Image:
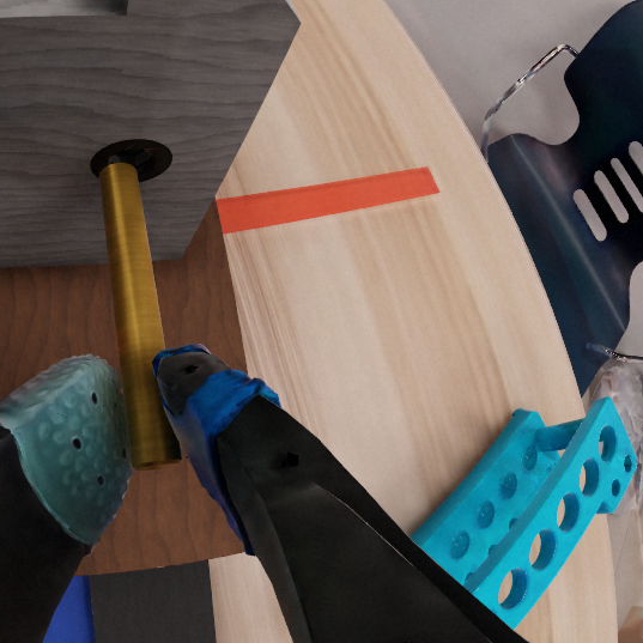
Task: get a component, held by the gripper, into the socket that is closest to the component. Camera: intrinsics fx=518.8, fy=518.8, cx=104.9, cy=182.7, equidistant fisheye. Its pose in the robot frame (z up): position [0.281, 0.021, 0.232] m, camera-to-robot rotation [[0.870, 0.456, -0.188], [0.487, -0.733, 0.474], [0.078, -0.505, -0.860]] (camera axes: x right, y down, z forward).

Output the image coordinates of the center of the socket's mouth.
[131, 162]

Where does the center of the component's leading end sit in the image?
[117, 172]

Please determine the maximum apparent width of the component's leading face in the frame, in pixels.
38

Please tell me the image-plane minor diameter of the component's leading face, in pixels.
24

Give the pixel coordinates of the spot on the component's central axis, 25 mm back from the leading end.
[132, 278]

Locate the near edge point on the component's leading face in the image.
[116, 160]

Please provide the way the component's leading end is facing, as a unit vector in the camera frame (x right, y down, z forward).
[-0.09, -0.79, 0.61]

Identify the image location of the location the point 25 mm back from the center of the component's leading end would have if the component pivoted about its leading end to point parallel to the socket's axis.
[127, 286]

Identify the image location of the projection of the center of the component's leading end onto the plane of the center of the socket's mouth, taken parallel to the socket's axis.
[116, 159]

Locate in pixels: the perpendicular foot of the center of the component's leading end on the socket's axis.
[133, 175]

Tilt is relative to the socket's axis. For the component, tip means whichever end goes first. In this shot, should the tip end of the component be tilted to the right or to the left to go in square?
It should be tilted to the right.

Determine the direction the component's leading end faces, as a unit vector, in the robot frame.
[-0.55, 0.82, -0.14]

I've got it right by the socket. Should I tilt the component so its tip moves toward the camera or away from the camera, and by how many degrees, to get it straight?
Tip toward the camera, 8°

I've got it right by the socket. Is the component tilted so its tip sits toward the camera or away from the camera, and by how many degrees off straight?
Tip away from the camera, 8°

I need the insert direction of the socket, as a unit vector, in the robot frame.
[-0.54, 0.84, 0.01]

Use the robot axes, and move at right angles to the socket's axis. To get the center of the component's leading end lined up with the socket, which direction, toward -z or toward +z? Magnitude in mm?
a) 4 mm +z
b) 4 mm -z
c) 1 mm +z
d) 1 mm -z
d

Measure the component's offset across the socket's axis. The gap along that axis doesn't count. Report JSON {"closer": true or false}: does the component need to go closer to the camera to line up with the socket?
{"closer": false}

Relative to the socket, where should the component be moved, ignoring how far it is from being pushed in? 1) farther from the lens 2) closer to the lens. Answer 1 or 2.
1
